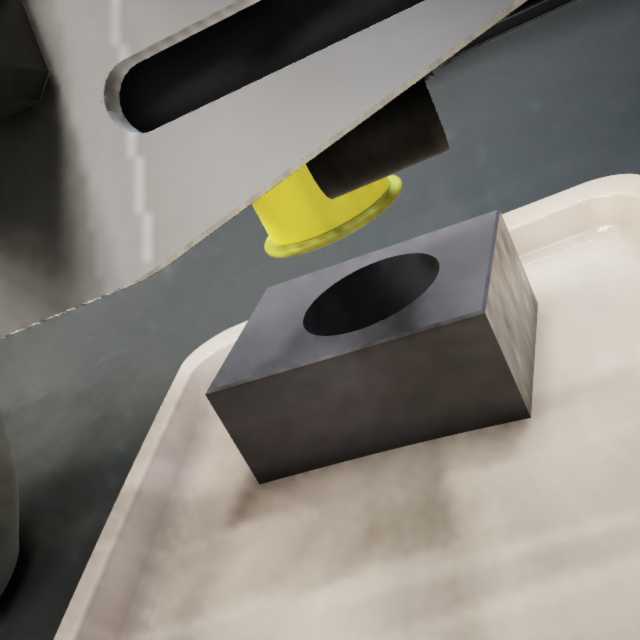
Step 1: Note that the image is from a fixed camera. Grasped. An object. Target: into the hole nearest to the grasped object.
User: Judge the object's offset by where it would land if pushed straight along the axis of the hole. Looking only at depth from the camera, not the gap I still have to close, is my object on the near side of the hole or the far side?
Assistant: It's on the near side.
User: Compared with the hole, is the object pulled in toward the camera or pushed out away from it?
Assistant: Pulled in
